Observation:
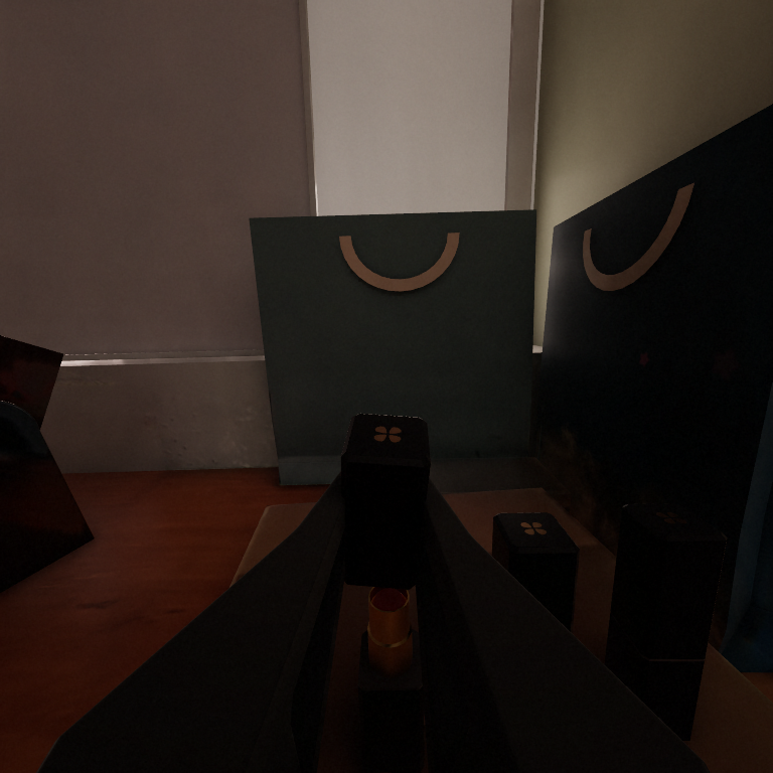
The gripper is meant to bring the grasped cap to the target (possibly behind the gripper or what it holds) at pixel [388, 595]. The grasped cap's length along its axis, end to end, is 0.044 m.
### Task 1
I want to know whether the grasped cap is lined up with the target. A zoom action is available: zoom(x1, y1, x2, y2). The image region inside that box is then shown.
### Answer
zoom(240, 350, 580, 690)
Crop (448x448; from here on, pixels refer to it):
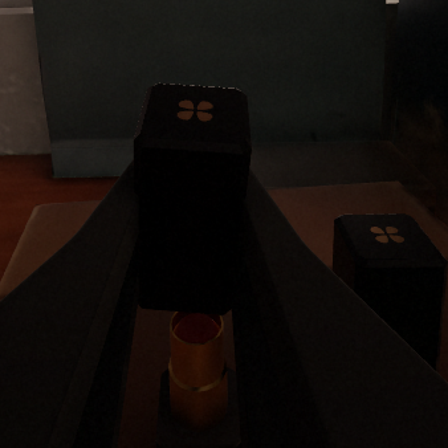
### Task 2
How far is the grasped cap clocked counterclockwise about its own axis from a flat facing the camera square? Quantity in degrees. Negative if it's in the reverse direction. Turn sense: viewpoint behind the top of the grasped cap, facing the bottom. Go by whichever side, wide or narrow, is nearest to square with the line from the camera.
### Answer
-1
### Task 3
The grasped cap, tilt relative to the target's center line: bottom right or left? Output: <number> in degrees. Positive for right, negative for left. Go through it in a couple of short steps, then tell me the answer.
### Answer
Bottom at (186, 269)
30 mm back along its center line: (191, 167)
If it were straight, that would be at (181, 147)
The difference has a component of 9.4 px right
At about 4.77 px/mm, that's 9.4 / 4.77 = 2.0 mm
Its top leans asin(2.0 / 30) = 4° that way, so its bottom points left
Answer: -4
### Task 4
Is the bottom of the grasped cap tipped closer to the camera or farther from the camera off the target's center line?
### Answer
farther
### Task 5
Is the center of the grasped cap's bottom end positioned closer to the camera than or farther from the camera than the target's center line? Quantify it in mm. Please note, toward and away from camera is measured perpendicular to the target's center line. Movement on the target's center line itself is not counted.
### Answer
closer, 3.1 mm
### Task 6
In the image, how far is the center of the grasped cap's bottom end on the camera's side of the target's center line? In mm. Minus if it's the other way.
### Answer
3.1
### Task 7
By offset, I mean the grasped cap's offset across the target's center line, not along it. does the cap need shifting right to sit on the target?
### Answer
yes
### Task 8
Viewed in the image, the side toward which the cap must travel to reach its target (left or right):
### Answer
Right
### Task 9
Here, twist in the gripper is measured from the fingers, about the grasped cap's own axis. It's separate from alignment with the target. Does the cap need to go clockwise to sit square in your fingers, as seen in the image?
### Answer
No
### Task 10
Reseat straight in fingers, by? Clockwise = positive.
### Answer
-2°
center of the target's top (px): (196, 323)
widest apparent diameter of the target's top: 54 px
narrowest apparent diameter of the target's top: 41 px
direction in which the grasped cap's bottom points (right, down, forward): [-0.05, 0.89, 0.44]
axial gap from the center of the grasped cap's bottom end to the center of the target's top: 17.3 mm
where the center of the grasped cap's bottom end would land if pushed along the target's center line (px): (188, 333)
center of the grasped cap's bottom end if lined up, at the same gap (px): (194, 260)
